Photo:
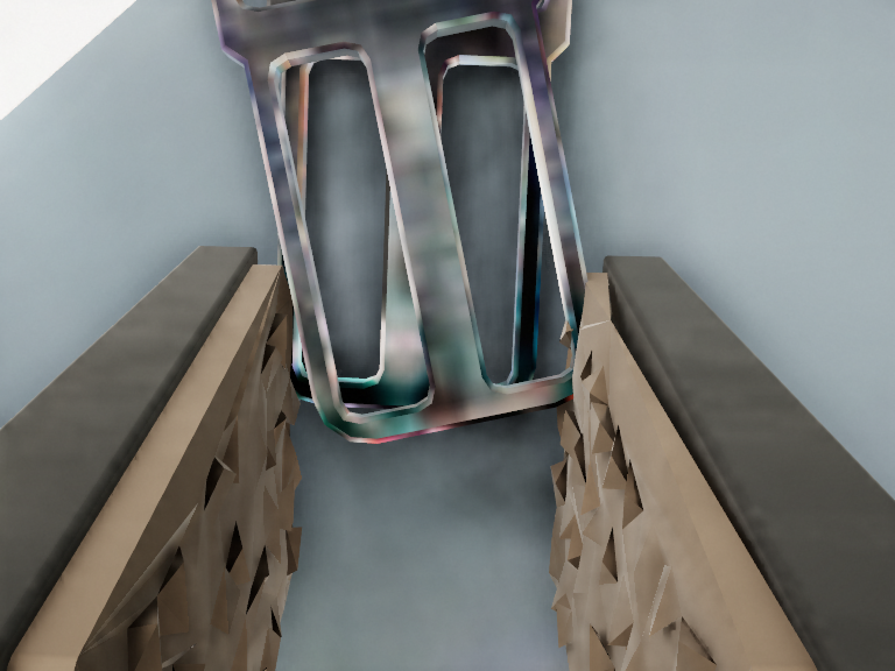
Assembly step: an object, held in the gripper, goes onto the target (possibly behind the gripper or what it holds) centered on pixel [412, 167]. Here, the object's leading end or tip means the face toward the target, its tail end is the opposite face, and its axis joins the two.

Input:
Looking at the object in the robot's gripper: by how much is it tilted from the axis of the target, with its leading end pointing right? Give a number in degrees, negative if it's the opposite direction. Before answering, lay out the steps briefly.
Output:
Leading end at (415, 160)
10 mm back along its center line: (413, 137)
If it were straight, that would be at (410, 152)
The difference has a component of 2.8 px right
At about 17.33 px/mm, that's 2.8 / 17.33 = 0.2 mm
Its tail end leans asin(0.2 / 10) = 1° that way, so its leading end points left
Answer: -1
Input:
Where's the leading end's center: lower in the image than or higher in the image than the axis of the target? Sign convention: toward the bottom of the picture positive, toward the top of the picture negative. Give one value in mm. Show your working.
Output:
Leading end at (415, 160), target at (412, 167)
Gap along the axis ≈ 5.5 mm
Pushed straight on, it lands at (417, 163)
Its miss has a component of 3.5 px toward the top of the picture
Scale that way ≈ 14.03 px/mm
Offset = 3.5 / 14.03 = 0.2 mm
Answer: -0.2
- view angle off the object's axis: 7°
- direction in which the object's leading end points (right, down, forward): [-0.02, -0.03, 1.00]
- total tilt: 5°
